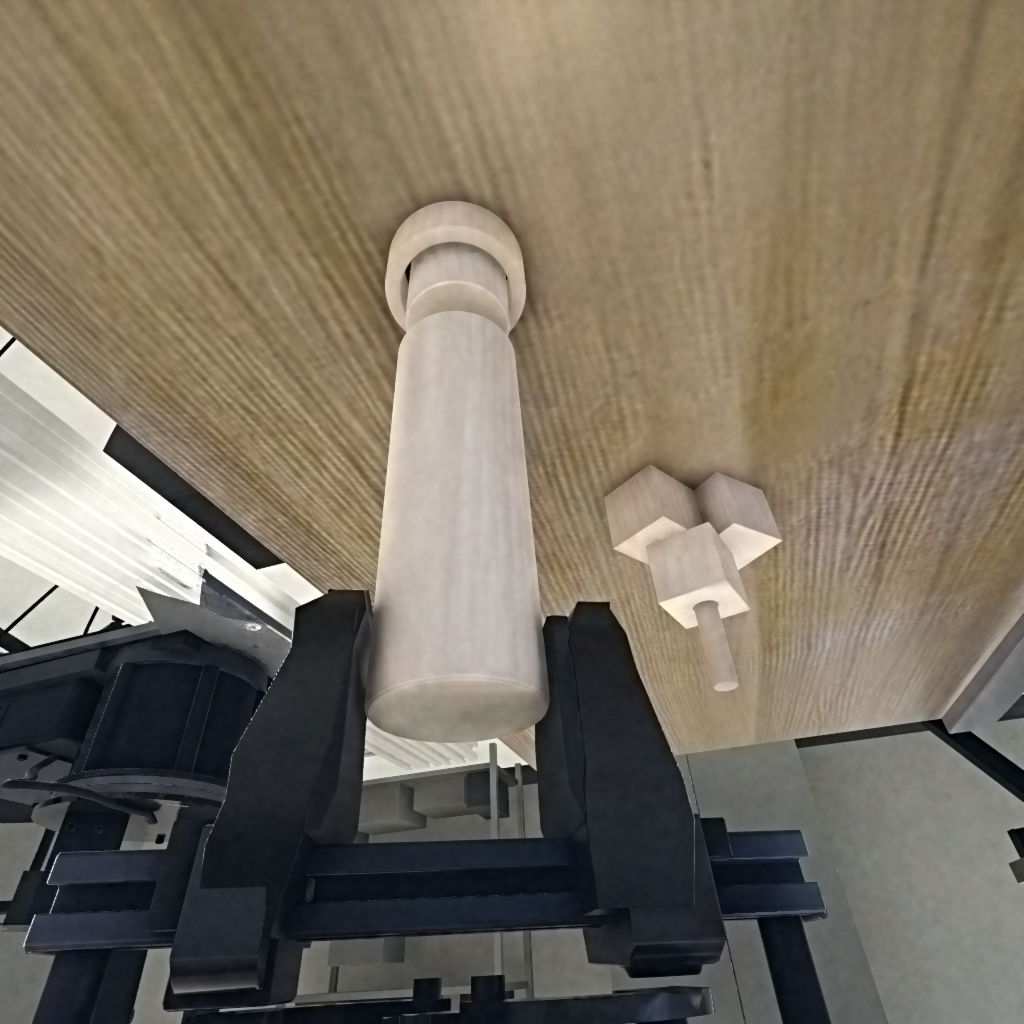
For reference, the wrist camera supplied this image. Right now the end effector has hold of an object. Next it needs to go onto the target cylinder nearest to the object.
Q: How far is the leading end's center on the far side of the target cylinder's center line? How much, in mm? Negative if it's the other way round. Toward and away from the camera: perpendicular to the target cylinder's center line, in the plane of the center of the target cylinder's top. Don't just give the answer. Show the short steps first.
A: Leading end at (457, 361), target cylinder at (457, 329)
Gap along the axis ≈ 18.3 mm
Pushed straight on, it lands at (457, 319)
Its miss has a component of 10.0 px toward the camera
Scale that way ≈ 3.14 px/mm
Offset = 10.0 / 3.14 = 3.2 mm
Answer: -3.2

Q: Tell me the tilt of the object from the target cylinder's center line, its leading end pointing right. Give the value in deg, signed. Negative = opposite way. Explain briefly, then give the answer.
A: Leading end at (457, 361)
50 mm back along its center line: (457, 516)
If it were straight, that would be at (455, 518)
The difference has a component of 2.1 px right
At about 4.97 px/mm, that's 2.1 / 4.97 = 0.4 mm
Its rear end leans asin(0.4 / 50) = 0° that way
Answer: 0

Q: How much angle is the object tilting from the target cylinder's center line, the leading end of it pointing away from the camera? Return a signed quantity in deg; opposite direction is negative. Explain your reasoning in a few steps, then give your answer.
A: Leading end at (457, 361)
50 mm back along its center line: (457, 516)
If it were straight, that would be at (455, 518)
The difference has a component of 1.6 px toward the camera
At about 3.01 px/mm, that's 1.6 / 3.01 = 0.5 mm
Its rear end leans asin(0.5 / 50) = 1° that way, so its leading end points away from the camera
Answer: 1
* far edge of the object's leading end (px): (456, 406)
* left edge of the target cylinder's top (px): (404, 327)
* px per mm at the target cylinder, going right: 3.6
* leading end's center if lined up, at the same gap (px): (457, 371)
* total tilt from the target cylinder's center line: 1 deg
